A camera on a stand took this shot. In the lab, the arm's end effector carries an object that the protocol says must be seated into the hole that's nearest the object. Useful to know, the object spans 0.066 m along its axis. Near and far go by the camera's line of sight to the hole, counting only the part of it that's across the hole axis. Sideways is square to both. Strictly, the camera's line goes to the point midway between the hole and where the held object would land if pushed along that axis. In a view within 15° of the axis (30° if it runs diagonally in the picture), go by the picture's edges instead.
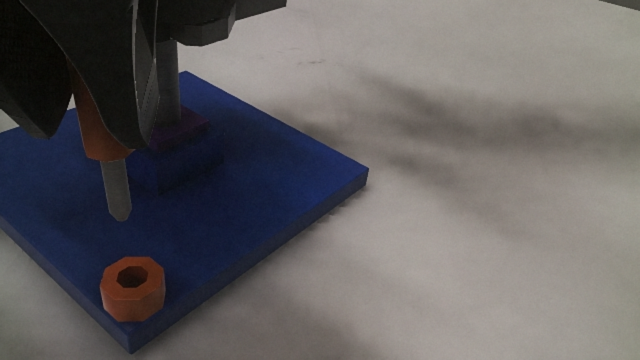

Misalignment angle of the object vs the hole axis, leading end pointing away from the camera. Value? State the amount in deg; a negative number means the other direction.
1
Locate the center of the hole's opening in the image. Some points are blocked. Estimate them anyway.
(132, 276)
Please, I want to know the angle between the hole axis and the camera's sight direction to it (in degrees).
44
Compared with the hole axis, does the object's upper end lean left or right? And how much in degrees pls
1 degree left
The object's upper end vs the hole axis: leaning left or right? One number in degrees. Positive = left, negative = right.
1
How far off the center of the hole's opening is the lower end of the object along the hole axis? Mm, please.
22 mm
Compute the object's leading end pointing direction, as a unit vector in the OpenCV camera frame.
[-0.10, 0.79, 0.60]
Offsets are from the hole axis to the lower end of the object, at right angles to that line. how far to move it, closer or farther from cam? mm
closer, 6 mm
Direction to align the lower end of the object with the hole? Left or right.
right
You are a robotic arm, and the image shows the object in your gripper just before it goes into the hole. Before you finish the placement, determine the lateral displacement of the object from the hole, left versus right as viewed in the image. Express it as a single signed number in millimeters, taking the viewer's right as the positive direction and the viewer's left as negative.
-1 mm
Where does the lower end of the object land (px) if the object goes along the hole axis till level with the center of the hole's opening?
(128, 264)
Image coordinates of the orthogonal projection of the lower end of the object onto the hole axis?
(126, 230)
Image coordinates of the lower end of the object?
(122, 218)
